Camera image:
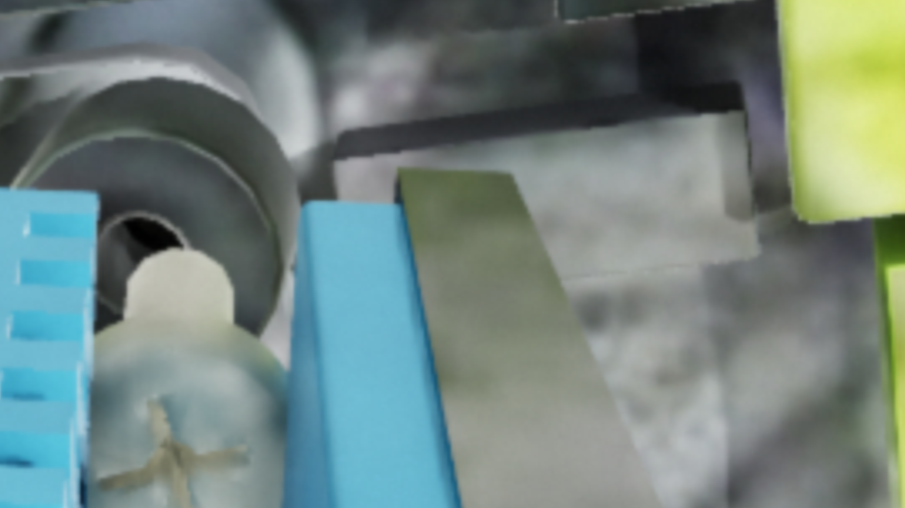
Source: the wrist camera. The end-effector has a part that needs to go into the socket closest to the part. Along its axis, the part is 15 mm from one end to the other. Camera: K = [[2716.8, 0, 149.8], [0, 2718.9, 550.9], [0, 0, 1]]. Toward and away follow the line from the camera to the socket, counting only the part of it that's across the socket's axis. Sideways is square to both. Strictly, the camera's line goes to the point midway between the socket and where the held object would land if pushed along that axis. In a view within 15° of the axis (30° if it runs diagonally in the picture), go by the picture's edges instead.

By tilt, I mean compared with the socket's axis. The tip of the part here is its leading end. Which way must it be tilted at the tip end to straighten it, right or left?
right

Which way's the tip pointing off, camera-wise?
Away from the camera.

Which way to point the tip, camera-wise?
Toward the camera.

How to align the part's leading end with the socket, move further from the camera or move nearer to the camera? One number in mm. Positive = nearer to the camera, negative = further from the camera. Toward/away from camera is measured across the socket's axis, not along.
-5

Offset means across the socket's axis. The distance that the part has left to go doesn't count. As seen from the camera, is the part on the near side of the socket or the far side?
near

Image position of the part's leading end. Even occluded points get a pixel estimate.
(179, 295)

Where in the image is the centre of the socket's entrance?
(139, 265)

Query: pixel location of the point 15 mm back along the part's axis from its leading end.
(173, 465)

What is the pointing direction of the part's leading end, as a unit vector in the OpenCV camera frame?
[0.02, -0.44, 0.90]

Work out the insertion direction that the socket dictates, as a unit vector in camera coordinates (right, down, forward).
[0.16, -0.45, 0.88]

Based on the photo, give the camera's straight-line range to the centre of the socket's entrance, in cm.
11.3 cm

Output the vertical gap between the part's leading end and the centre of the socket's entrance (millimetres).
12 mm

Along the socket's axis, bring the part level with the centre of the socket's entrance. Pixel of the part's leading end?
(223, 186)

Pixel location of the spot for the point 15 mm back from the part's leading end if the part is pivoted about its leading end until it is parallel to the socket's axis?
(110, 467)
